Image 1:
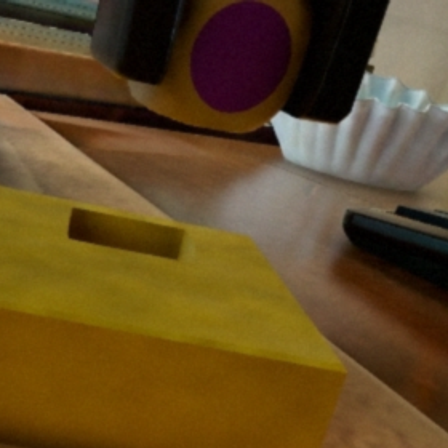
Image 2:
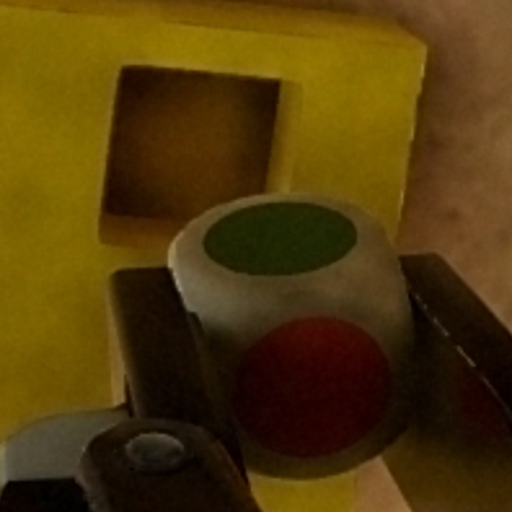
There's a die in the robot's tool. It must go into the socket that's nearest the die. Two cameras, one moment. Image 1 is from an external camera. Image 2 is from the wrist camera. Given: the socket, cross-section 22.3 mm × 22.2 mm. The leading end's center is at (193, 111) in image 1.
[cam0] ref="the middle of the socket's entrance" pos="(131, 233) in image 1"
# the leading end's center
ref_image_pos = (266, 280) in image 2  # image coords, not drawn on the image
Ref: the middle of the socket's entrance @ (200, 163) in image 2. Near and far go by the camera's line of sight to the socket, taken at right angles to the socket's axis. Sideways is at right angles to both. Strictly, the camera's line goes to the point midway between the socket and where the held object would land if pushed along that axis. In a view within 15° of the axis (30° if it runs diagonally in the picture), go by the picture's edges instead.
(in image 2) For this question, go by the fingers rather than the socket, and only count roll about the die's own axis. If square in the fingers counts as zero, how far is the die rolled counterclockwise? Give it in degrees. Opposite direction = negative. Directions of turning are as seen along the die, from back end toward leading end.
6
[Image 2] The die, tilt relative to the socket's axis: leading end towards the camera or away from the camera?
Towards
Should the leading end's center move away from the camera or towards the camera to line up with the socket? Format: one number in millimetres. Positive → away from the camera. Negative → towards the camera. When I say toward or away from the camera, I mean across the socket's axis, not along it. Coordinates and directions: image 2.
-7
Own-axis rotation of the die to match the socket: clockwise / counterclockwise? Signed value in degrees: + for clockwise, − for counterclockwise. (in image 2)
15
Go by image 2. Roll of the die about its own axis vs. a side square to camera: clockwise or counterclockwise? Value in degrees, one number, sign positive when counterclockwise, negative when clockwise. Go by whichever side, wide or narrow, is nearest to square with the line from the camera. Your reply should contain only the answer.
-15
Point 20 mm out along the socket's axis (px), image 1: (158, 117)
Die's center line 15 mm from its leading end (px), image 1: (223, 11)
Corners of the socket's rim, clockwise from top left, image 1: (70, 206), (186, 229), (202, 265), (67, 238)
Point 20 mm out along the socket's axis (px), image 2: (227, 215)
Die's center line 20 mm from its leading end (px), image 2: (308, 380)
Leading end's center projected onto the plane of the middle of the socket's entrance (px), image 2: (231, 215)
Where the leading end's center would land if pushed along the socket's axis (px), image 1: (160, 248)
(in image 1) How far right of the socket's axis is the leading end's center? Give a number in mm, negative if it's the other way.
5
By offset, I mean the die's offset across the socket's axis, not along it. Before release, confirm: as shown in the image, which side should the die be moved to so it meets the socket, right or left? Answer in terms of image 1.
Left
